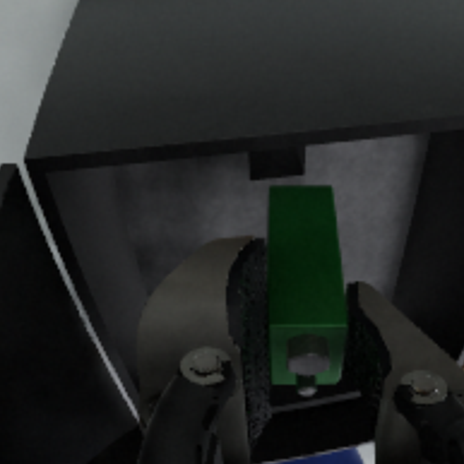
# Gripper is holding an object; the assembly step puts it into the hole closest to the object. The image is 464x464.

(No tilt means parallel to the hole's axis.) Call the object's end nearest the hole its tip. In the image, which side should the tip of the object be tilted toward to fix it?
Left
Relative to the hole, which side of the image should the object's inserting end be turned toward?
Left
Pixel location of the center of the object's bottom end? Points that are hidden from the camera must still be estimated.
[299, 219]
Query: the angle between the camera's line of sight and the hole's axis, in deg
39
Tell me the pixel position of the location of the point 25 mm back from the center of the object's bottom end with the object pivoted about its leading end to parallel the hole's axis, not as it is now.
[318, 281]
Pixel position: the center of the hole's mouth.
[277, 144]
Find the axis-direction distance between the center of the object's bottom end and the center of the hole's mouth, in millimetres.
35.8
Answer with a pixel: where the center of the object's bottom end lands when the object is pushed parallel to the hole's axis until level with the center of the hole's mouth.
[279, 148]
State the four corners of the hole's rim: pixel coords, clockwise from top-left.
[246, 109], [308, 104], [305, 174], [249, 181]
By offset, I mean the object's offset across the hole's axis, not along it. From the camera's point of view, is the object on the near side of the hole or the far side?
The far side.
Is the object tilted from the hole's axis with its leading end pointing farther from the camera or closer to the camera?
farther
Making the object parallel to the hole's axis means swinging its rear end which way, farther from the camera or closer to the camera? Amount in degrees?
3 degrees farther
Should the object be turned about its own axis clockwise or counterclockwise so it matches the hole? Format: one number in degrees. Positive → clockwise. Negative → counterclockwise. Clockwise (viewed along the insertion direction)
0
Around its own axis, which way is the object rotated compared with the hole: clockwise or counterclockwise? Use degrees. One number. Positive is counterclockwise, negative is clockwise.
0
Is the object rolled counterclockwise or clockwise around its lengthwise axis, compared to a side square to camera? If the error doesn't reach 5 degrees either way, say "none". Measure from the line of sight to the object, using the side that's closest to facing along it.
none
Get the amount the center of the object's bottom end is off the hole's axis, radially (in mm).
1.9
